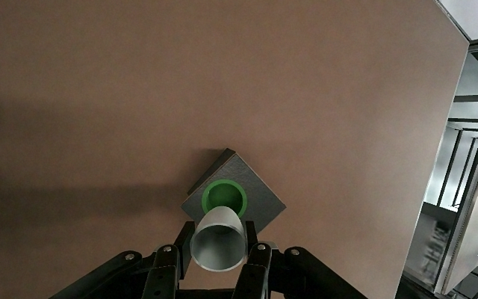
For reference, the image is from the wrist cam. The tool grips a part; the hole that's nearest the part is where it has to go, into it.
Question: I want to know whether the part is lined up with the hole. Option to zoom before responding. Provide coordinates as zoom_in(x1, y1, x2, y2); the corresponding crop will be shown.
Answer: zoom_in(180, 150, 290, 260)
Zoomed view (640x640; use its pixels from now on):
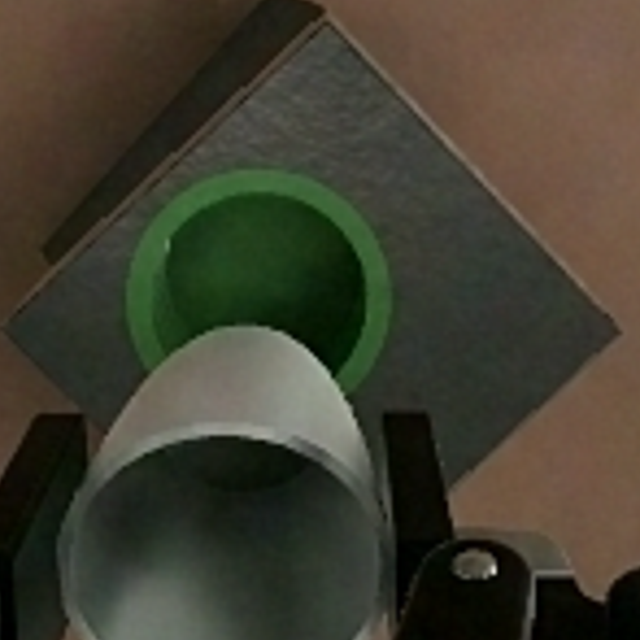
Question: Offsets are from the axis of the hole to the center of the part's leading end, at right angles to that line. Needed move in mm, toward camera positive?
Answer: 4 mm
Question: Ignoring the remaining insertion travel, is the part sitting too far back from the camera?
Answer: Yes.
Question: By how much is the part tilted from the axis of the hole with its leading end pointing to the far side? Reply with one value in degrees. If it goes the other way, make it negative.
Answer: -11.8
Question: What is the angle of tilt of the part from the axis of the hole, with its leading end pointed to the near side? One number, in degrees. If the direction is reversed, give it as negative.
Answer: +11.8
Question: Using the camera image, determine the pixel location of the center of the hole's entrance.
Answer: (258, 300)
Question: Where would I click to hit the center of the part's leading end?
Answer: (244, 399)
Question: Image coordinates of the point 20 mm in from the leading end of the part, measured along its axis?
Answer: (235, 484)
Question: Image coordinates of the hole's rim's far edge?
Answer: (240, 405)
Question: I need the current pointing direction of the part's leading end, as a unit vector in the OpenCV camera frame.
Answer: [-0.02, -0.24, 0.97]
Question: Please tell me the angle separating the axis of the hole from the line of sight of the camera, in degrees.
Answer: 17.9
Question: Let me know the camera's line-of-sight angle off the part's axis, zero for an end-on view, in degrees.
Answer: 34.5
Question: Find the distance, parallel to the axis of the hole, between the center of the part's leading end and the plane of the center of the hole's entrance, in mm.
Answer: Unclear from this far: about 21 to 44 mm. A closer look would settle it.
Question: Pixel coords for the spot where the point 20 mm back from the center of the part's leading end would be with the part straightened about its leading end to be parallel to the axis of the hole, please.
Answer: (234, 457)
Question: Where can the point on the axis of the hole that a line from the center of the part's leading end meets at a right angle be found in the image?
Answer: (245, 372)
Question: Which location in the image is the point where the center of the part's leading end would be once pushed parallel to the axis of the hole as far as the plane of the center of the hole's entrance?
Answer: (258, 322)
